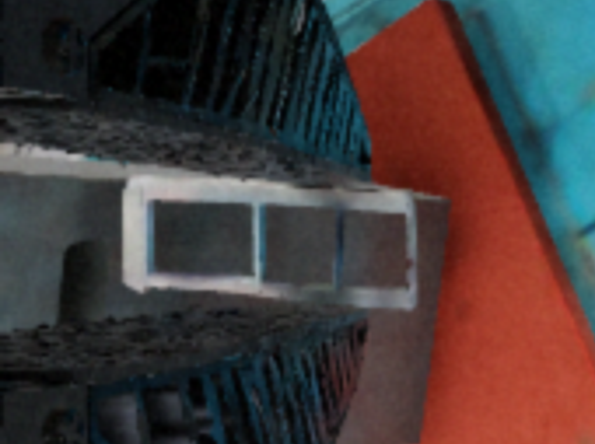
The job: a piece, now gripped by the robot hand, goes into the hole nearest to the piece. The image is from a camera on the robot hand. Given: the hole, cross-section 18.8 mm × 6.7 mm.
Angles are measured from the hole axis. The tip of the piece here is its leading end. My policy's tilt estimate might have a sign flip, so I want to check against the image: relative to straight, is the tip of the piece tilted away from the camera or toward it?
The tip is tilted toward the camera.
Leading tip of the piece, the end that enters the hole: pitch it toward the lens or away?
Away
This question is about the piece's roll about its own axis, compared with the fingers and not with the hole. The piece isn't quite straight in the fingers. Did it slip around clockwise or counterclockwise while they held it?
It slipped around counterclockwise, 4 degrees.
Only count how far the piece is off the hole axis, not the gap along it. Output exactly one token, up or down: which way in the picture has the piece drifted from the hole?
up
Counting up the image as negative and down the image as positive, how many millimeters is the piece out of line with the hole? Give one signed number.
-11 mm
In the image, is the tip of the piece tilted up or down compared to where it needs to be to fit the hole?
down
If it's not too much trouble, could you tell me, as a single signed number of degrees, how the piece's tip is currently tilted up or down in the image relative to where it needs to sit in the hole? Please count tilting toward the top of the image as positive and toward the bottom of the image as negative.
-10°
